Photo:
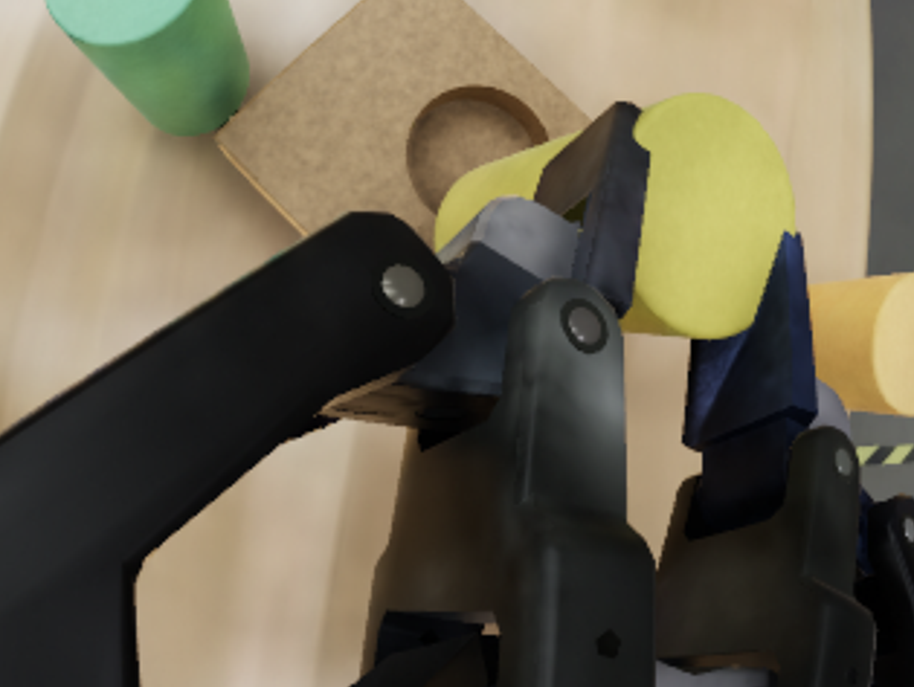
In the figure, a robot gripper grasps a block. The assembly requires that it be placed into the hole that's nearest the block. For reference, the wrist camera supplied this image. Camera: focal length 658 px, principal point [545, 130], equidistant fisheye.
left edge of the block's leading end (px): [432, 235]
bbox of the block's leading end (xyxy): [432, 163, 572, 317]
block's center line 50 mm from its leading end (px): [627, 228]
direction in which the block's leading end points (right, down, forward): [-0.48, 0.19, 0.85]
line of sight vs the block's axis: 26 degrees

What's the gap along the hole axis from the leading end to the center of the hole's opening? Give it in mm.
Can't tell exactly at this size: roughly 0 to 16 mm. A closer look would settle it.
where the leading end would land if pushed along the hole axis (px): [498, 243]
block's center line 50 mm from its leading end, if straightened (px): [577, 211]

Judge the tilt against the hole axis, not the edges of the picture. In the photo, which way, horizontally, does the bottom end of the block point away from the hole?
Left

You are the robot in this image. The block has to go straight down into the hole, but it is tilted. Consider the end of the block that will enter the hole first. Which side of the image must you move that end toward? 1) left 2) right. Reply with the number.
2

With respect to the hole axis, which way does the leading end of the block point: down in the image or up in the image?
up

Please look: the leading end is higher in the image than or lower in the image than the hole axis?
lower

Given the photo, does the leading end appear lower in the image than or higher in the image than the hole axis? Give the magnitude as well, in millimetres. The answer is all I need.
lower, 22.3 mm
